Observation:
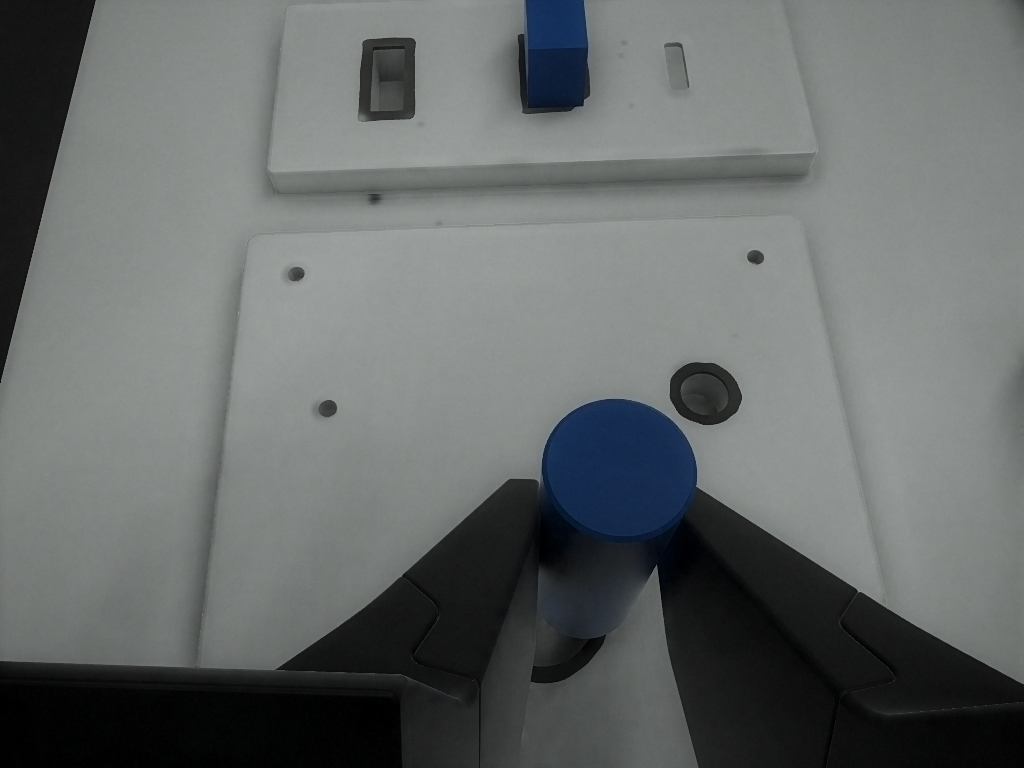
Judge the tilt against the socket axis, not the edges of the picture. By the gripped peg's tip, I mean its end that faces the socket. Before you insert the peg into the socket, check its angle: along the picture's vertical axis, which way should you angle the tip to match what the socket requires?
Up
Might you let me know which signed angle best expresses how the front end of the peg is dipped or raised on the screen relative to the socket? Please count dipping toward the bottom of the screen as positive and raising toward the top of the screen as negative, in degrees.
+2°
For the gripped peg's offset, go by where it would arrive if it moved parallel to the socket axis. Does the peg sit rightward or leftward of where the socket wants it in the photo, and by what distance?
Rightward, 6.3 mm
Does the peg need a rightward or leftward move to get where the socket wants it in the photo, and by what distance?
Leftward, 6.3 mm
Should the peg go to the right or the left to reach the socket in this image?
The left
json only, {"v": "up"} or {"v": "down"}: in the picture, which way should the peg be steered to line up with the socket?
{"v": "down"}
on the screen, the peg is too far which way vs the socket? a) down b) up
b
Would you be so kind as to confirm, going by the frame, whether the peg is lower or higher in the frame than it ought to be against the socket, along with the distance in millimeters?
Higher, 2.5 mm
